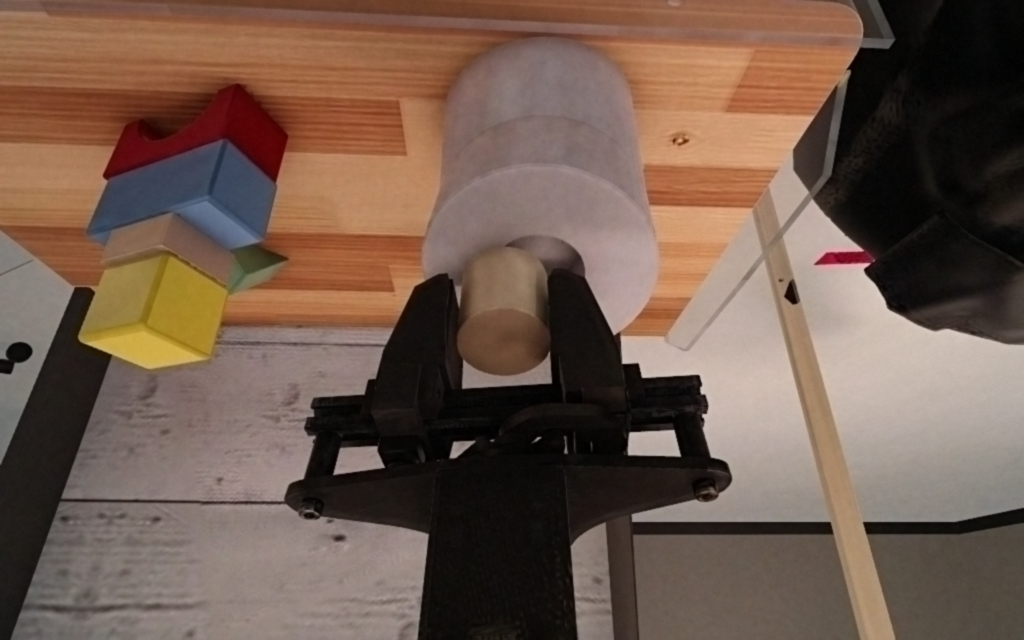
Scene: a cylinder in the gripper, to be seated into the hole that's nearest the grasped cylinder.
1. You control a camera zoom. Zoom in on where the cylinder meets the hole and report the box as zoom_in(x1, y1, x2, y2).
zoom_in(400, 130, 670, 400)
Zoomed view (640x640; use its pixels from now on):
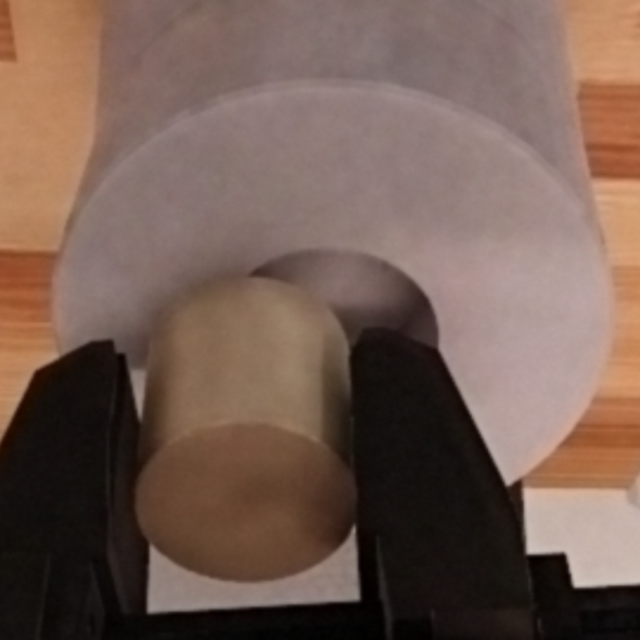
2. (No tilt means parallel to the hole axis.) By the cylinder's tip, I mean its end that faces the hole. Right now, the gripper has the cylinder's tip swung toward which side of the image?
Left
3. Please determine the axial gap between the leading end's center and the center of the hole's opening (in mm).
1 mm
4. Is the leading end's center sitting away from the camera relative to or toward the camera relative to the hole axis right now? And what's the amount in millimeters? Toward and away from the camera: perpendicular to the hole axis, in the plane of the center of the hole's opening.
away, 3 mm
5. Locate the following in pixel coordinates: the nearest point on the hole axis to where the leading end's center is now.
(328, 346)
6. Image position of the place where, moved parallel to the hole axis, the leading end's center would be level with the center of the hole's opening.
(249, 351)
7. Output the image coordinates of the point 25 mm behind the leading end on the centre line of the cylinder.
(246, 481)
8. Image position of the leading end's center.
(249, 357)
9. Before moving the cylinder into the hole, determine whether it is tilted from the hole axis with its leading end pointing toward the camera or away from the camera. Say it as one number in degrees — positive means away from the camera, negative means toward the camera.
1
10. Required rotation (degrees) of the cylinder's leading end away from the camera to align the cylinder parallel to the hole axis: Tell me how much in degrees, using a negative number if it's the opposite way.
-1
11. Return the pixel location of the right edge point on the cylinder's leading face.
(348, 362)
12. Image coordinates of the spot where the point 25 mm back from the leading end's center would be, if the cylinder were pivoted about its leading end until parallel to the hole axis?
(233, 482)
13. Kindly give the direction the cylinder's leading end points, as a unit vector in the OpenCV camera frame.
[0.00, -0.67, 0.74]
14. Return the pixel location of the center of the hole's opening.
(328, 340)
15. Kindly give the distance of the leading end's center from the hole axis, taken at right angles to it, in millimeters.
11 mm
